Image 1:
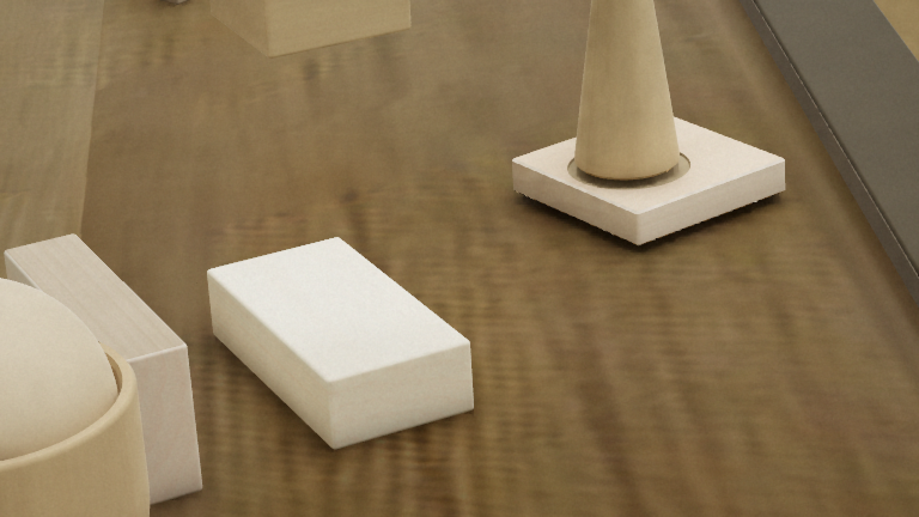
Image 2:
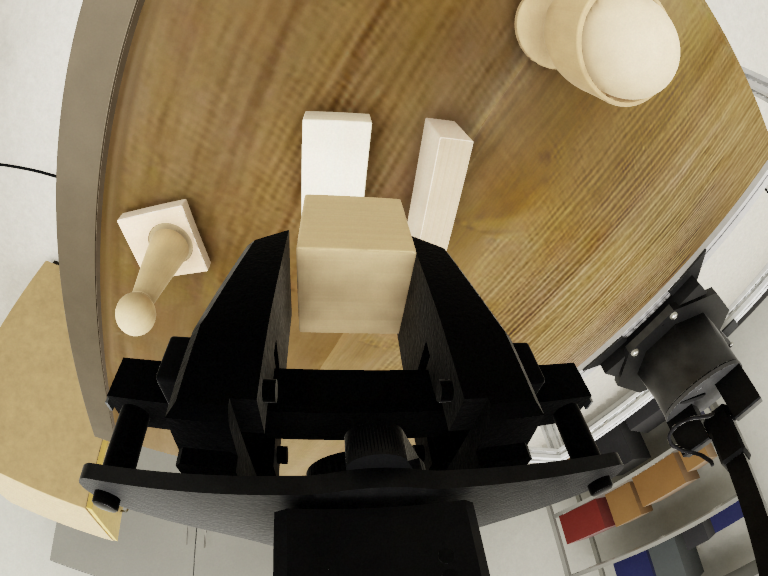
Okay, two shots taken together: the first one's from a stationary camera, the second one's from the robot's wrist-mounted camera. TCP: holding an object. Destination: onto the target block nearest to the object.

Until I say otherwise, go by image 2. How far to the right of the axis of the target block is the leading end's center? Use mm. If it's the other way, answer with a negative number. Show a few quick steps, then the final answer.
Leading end at (349, 235), target block at (333, 182)
Gap along the axis ≈ 62.2 mm
Pushed straight on, it lands at (345, 159)
Its miss has a component of 12.4 px to the right
Scale that way ≈ 2.2 px/mm
Offset = 12.4 / 2.2 = 5.6 mm
Answer: 5.6
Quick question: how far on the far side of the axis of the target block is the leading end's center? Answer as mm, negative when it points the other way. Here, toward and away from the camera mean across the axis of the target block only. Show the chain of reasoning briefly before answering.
Image 2: leading end at (349, 235), target block at (333, 182)
Image 1: leading end at (310, 23), target block at (333, 303)
Let g be the gap along the axis, d the offset away from image 2's camera, and s the offset to the right in image 2
s ≈ 5.6 mm
In image 2 it looks 16.4 mm out along the axis: 0.43 g + 0.9 d - 0.03 s = 16.4
In image 1 it looks 51.2 mm out along the axis: 0.91 g + 0.37 d - 0.19 s = 51.2
Solving: g = 62.0 mm, d = -11.2 mm
Answer: -11.2
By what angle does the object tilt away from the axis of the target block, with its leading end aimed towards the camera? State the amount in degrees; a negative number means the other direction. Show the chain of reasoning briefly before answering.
If it were straight, the object would be seen about 34° from end-on
It's seen about 33° from end-on
Its tail end leans 34 - 33 = 1° nearer to the camera, so its leading end points further from the camera
Answer: -1
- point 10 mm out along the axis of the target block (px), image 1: (329, 256)
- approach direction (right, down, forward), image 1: [0.06, 0.91, 0.41]
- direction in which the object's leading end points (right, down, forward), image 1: [0.04, 0.91, 0.42]
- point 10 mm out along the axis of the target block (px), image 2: (333, 192)
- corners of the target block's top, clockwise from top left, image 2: (302, 119), (372, 122), (360, 236), (301, 235)
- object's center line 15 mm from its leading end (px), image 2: (351, 265)
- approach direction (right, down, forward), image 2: [-0.11, -0.66, 0.74]
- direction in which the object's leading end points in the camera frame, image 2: [-0.10, -0.65, 0.75]
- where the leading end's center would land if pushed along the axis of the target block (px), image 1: (335, 330)
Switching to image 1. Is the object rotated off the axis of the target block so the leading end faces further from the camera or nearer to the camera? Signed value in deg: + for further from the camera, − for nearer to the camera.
1
